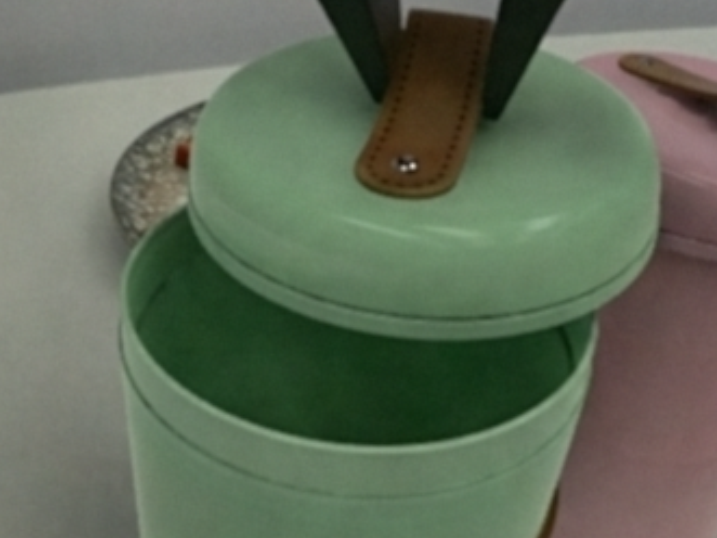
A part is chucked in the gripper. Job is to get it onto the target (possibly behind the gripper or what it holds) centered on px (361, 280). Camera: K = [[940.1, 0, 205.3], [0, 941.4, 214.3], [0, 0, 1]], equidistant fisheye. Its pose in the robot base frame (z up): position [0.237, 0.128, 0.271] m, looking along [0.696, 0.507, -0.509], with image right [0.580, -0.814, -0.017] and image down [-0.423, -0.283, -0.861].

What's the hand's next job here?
Tilt the part's upper end 2° away from the camera, pivoting on its lower end. Move the part 12 mm left and 31 mm towards the camera. Then guide it straight on.
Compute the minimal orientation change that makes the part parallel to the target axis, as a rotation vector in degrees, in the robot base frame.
[1, 3, 0]
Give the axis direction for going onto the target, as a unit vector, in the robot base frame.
[0.00, 0.00, -1.00]
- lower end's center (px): [424, 188]
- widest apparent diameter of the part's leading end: 467 px
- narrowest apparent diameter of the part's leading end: 250 px
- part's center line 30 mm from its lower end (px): [431, 72]
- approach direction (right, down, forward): [0.02, 0.86, 0.51]
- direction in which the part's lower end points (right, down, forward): [0.06, 0.84, 0.54]
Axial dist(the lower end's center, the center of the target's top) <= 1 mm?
no
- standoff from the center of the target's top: 7 mm
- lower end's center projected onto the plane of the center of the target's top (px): [421, 213]
